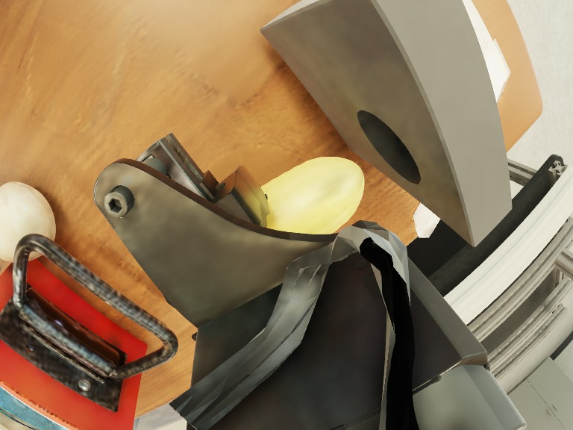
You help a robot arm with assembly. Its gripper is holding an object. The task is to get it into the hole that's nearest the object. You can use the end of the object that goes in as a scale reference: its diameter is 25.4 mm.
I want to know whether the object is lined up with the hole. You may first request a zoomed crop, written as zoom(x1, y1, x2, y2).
zoom(280, 80, 490, 290)
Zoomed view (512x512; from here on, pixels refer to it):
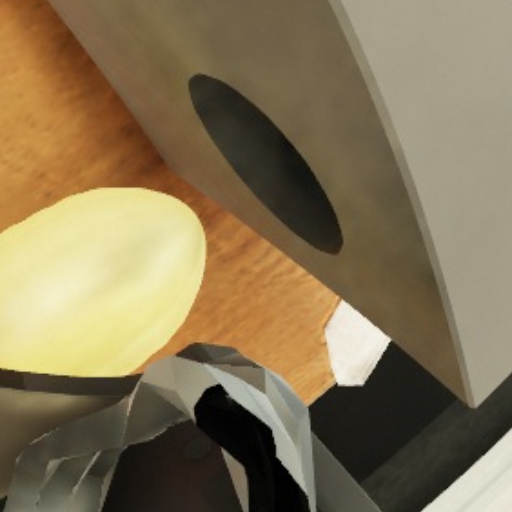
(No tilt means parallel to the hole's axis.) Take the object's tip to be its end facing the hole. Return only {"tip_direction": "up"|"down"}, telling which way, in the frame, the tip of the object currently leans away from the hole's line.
{"tip_direction": "down"}
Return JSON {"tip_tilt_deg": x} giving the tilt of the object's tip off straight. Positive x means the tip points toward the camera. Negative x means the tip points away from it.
{"tip_tilt_deg": 3}
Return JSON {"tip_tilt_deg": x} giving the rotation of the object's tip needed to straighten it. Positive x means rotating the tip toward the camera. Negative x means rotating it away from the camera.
{"tip_tilt_deg": -3}
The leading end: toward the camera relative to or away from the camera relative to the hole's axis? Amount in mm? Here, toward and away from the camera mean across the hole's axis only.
15 mm away
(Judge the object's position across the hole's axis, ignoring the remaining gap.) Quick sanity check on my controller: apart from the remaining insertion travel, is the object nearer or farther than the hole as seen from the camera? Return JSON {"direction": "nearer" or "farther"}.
{"direction": "farther"}
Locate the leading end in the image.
(196, 216)
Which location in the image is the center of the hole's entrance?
(264, 165)
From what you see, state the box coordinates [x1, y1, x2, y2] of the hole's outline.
[188, 73, 343, 254]
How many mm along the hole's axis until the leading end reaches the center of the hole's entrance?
9 mm
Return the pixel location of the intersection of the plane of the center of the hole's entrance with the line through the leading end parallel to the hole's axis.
(241, 179)
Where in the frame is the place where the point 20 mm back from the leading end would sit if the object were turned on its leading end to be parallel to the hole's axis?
(95, 302)
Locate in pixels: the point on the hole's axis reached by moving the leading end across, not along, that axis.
(213, 209)
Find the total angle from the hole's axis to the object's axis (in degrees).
7
